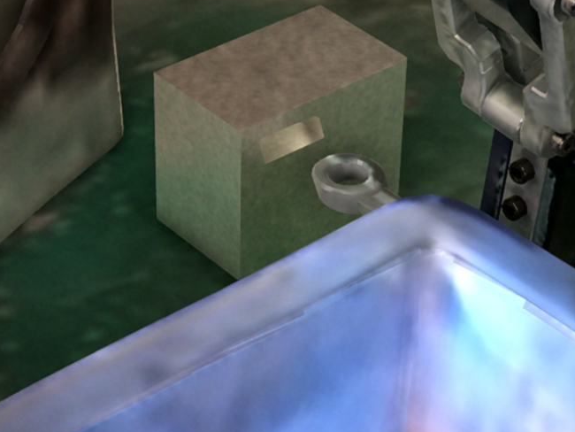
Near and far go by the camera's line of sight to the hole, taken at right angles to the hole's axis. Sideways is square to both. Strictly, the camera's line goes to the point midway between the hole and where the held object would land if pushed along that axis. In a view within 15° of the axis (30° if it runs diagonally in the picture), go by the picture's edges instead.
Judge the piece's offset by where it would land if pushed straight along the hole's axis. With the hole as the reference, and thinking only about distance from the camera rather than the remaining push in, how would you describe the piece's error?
Further from the camera than the target
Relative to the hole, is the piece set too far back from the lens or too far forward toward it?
Too far back from the lens, 5.6 mm.
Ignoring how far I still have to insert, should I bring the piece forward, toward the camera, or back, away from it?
I should bring it forward.
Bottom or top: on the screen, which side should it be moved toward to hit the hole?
top
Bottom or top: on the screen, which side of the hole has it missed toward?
bottom
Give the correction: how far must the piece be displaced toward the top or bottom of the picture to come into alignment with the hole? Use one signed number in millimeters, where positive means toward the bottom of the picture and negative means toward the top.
-0.9 mm
